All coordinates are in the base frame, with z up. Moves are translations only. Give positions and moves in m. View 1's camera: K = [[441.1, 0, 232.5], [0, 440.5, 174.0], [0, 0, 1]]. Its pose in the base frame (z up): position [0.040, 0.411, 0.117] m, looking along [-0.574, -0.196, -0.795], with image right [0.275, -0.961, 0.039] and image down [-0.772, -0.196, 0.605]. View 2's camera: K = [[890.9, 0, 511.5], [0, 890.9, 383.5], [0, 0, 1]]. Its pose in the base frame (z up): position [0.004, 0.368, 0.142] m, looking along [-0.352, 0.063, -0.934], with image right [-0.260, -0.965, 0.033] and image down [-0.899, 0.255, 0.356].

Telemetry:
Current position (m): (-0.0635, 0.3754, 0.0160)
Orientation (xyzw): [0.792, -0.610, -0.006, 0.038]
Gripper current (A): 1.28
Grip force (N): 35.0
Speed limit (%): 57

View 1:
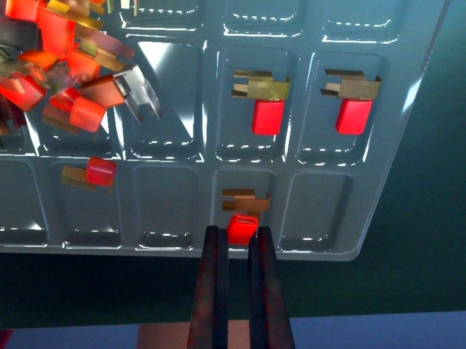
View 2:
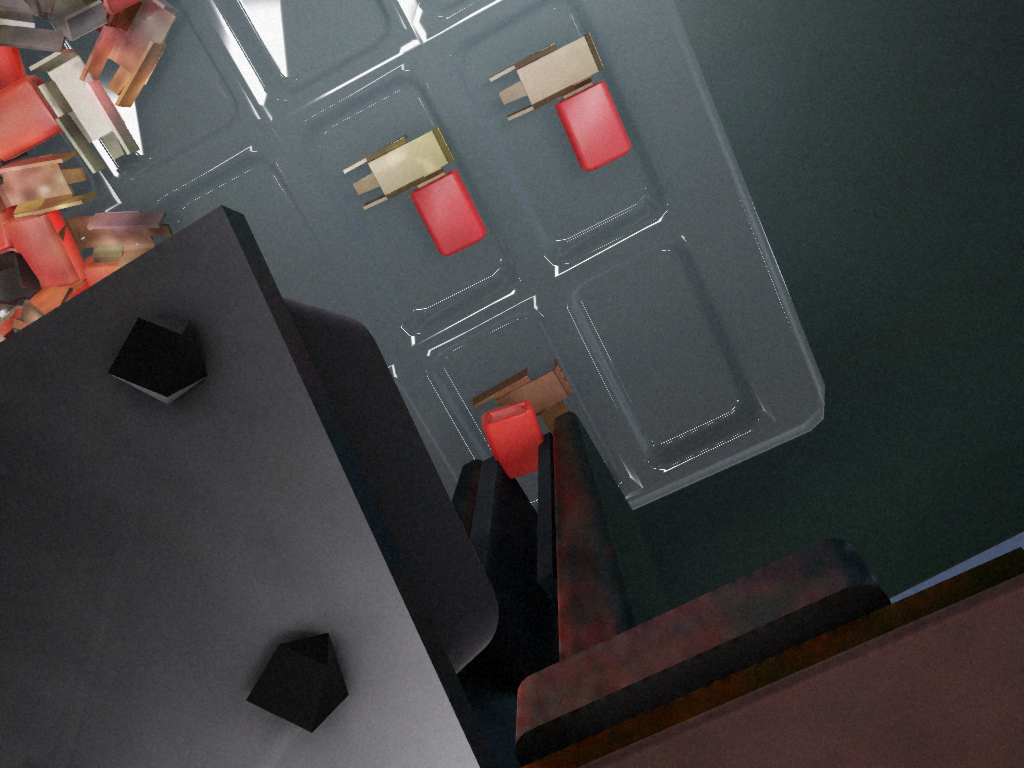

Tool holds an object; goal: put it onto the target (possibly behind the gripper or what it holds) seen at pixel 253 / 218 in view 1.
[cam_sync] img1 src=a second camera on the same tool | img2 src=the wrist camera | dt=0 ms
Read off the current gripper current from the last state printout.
1.28 A
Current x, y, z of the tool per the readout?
(-0.0635, 0.3754, 0.0160)
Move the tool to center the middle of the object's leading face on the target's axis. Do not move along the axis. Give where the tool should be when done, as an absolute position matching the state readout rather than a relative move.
(-0.0689, 0.3685, 0.0160)
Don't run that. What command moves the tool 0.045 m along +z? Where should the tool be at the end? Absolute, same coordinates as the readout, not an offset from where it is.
(-0.0635, 0.3754, 0.0610)
